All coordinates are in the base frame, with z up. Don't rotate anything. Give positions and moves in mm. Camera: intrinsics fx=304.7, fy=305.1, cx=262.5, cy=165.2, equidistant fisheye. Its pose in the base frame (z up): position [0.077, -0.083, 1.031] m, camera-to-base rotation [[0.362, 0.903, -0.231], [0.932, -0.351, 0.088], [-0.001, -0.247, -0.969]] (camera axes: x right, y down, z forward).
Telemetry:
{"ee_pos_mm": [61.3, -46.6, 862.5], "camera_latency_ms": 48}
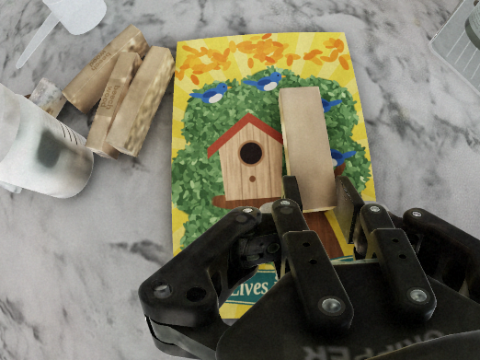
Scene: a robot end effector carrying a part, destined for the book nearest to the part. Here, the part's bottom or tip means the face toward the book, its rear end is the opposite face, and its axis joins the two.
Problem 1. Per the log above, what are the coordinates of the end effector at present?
[61.3, -46.6, 862.5]

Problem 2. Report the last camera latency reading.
48 ms
